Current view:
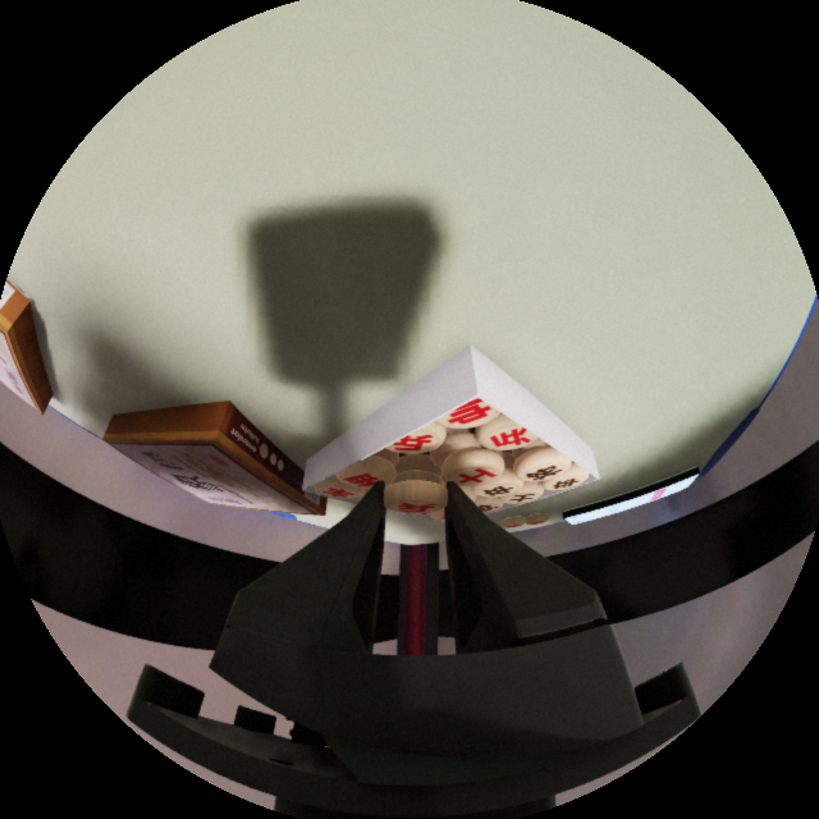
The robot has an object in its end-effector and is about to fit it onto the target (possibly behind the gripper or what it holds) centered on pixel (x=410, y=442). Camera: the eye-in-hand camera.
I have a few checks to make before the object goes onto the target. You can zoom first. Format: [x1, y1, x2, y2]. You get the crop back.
[350, 390, 480, 520]
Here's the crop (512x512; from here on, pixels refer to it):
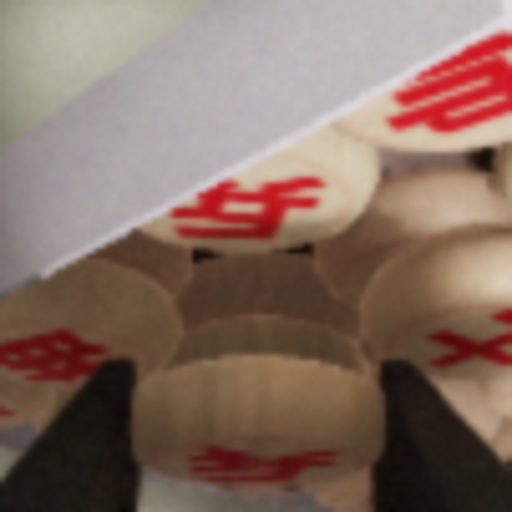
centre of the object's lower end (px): x=257, y=388
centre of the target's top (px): x=238, y=206
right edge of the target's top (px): x=370, y=207
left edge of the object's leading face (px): x=132, y=386
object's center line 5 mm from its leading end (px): x=257, y=436
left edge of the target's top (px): x=106, y=205
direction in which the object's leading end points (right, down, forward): [0.01, -0.85, 0.53]
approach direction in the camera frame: [0.01, -0.84, 0.55]
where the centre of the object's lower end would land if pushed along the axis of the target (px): x=257, y=268

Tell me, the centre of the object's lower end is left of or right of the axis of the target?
right

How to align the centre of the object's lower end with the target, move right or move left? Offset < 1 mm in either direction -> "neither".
left

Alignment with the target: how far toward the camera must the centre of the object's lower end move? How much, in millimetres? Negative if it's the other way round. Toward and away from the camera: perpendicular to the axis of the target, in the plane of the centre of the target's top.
15
